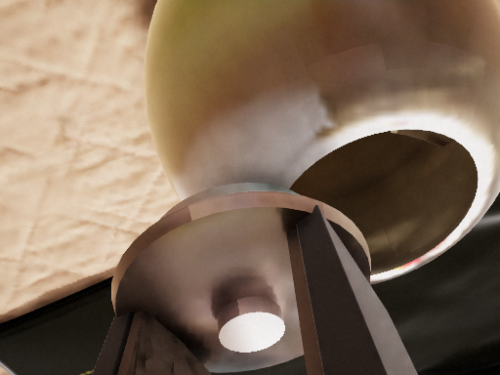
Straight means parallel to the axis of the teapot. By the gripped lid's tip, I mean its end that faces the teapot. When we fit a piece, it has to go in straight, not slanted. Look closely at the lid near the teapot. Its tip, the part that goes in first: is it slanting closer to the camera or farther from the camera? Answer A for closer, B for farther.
B

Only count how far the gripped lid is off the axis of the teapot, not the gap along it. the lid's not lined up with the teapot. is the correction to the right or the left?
to the right

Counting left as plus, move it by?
-27 mm
